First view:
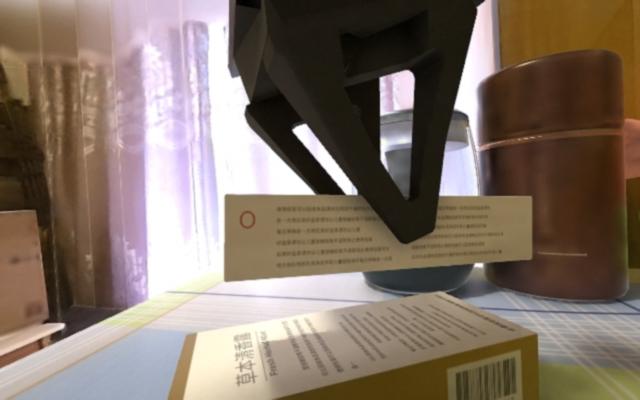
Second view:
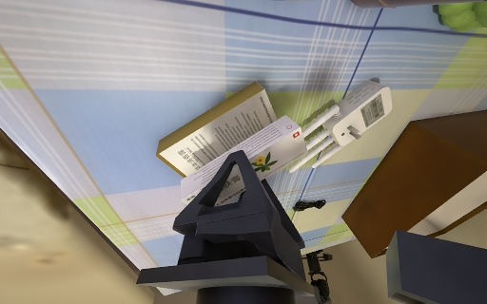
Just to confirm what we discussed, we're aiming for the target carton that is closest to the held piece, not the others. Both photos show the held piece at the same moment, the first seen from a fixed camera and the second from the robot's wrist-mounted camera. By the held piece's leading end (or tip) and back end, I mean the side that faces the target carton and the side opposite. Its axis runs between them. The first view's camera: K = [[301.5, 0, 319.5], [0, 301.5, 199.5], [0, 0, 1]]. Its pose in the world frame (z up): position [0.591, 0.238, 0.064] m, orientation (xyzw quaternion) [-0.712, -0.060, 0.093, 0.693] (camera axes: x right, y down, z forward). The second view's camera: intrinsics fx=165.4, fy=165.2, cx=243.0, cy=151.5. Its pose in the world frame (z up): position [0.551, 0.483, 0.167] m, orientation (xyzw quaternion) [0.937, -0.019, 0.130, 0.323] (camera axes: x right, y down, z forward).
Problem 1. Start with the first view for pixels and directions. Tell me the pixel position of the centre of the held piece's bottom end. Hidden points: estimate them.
(380, 259)
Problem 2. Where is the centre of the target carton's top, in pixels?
(352, 333)
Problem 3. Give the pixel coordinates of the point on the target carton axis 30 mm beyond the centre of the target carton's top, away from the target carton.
(348, 265)
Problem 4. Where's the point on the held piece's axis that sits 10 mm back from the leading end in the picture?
(380, 236)
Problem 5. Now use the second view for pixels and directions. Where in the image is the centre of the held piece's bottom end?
(239, 158)
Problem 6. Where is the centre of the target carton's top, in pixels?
(222, 142)
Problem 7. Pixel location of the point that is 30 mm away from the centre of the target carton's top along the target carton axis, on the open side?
(226, 157)
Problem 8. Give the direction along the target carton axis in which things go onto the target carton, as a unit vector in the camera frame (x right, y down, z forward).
[-0.26, -0.60, 0.76]
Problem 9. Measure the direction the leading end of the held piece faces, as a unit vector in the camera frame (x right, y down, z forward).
[-0.30, -0.57, 0.77]
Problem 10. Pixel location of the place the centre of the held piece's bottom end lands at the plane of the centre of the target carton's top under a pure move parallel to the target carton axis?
(233, 142)
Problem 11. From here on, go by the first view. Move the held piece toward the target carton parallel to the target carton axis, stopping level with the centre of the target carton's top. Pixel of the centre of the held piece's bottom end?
(384, 337)
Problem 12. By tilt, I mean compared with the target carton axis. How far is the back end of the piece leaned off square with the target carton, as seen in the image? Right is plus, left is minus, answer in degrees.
3°
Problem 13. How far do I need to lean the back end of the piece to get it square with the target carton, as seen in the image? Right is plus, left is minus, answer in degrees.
-3°
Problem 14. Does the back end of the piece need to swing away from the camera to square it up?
No
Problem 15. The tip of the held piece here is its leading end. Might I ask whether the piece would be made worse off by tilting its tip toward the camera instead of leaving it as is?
Yes
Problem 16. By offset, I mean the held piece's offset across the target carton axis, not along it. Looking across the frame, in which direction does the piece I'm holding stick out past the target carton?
To the right.
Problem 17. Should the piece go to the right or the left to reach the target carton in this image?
The left
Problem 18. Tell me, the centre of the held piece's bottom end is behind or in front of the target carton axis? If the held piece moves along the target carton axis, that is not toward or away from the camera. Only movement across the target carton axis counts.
In front
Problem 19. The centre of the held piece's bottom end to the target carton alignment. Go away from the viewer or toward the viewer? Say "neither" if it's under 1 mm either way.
Away
